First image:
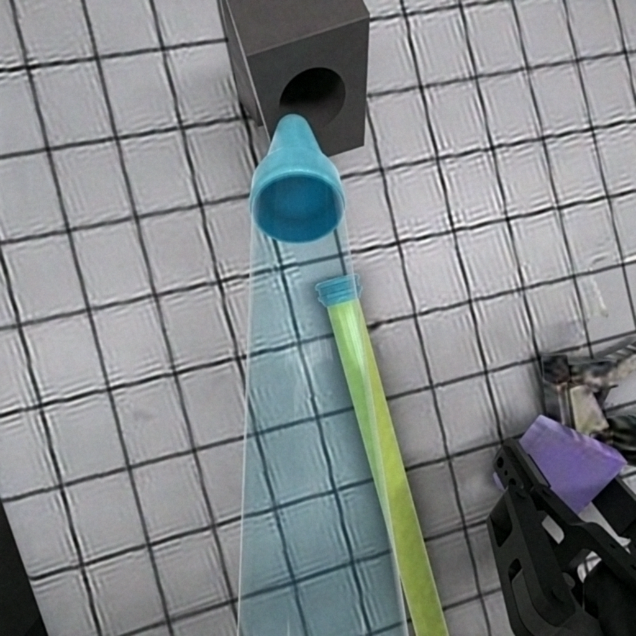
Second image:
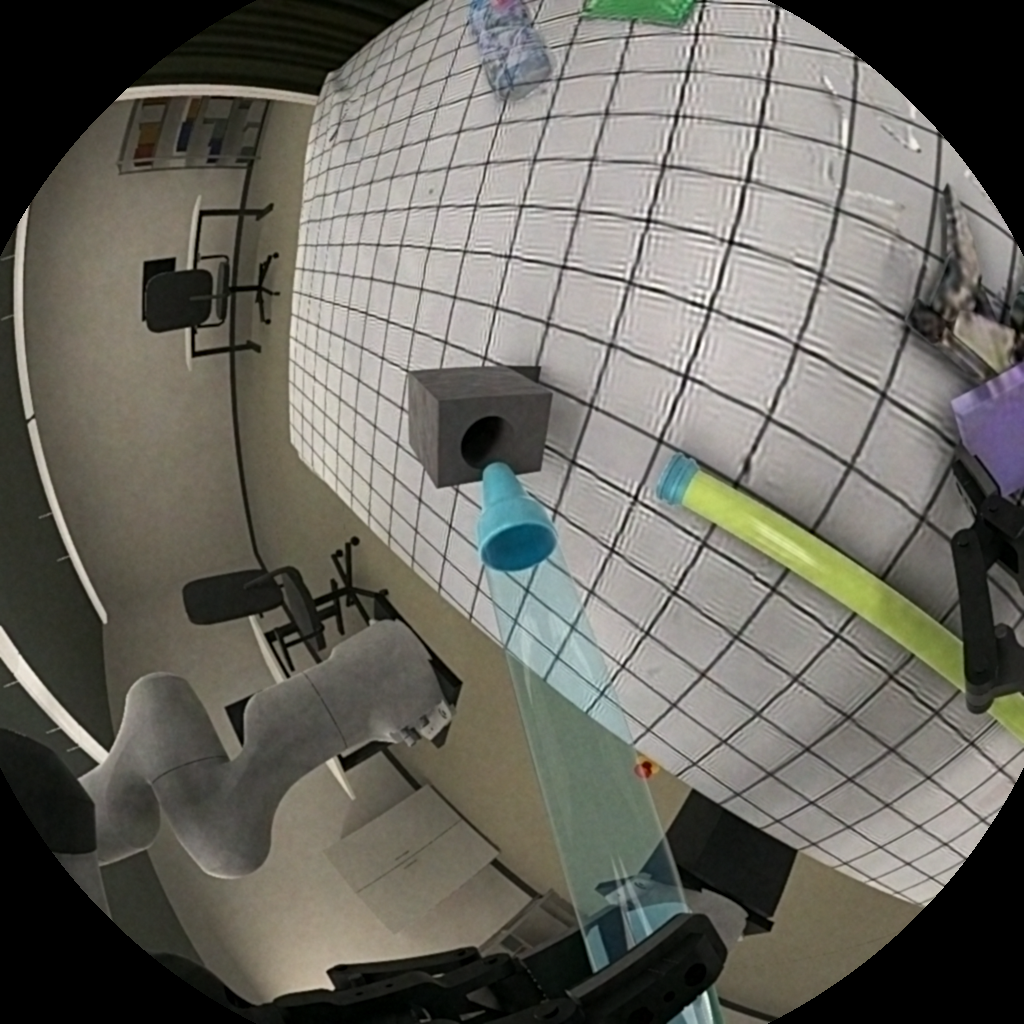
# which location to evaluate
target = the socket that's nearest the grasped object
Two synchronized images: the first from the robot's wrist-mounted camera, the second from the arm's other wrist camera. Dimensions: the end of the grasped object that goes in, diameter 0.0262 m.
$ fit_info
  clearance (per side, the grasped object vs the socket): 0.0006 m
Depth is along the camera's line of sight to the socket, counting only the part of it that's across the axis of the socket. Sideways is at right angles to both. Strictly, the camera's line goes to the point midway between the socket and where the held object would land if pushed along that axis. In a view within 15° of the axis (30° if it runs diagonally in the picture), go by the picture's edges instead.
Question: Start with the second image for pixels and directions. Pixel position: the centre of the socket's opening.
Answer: [488, 443]
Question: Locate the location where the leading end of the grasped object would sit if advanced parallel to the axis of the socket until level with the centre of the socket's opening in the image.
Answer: [488, 463]
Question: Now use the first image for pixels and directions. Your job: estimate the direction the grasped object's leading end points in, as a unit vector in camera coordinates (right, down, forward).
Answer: [-0.07, -0.87, 0.49]
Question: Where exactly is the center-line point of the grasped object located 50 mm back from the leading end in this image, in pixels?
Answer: [298, 221]
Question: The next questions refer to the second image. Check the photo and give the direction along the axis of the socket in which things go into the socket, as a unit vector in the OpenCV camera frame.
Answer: [-0.46, -0.54, 0.71]
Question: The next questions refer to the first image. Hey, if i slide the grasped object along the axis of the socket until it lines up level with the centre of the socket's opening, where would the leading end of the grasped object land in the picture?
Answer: [287, 112]
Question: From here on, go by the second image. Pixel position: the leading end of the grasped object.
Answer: [496, 471]
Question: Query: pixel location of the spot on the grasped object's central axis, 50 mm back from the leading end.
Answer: [522, 558]
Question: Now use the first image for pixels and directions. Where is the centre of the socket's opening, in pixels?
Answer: [312, 102]
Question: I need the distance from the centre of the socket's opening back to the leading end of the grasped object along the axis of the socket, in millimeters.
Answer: 9 mm
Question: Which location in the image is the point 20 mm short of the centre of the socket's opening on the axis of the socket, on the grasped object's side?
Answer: [327, 140]
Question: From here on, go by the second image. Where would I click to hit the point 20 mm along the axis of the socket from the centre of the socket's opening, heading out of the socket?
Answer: [507, 462]
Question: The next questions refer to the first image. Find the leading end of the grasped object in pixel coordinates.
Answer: [293, 128]
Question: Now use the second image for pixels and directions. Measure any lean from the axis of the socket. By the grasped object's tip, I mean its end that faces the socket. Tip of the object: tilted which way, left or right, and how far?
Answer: 16.9° to the right
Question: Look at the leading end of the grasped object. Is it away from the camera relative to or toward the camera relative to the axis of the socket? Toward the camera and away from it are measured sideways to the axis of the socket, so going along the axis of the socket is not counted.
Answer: away
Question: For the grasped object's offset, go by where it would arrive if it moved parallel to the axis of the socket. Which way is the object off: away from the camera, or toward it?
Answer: away
